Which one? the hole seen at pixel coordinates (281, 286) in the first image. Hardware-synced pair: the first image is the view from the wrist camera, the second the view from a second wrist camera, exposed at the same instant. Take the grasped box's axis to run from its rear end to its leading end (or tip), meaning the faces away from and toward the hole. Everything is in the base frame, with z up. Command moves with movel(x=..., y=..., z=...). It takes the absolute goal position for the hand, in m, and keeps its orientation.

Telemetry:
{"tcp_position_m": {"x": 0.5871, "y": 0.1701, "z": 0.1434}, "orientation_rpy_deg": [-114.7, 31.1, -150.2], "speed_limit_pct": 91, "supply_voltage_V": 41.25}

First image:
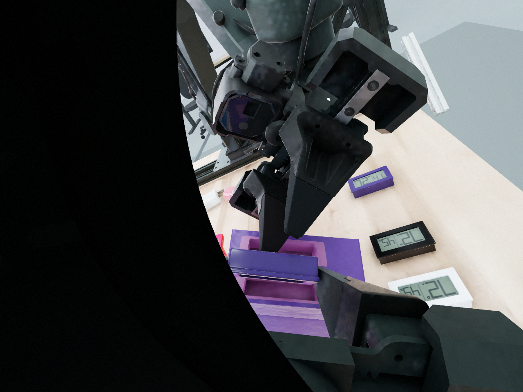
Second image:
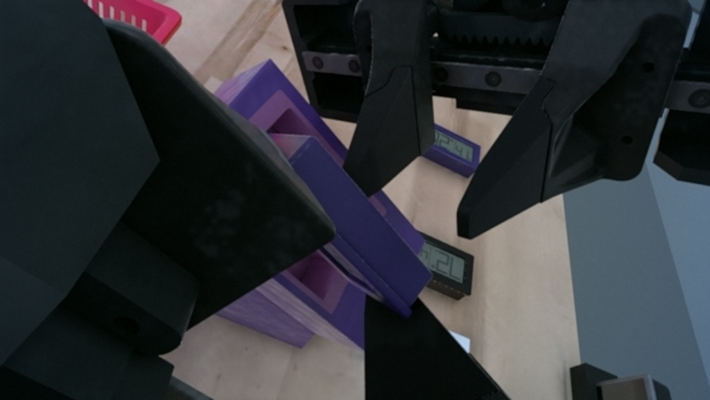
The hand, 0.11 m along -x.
movel(x=0.4771, y=0.1701, z=0.1434)
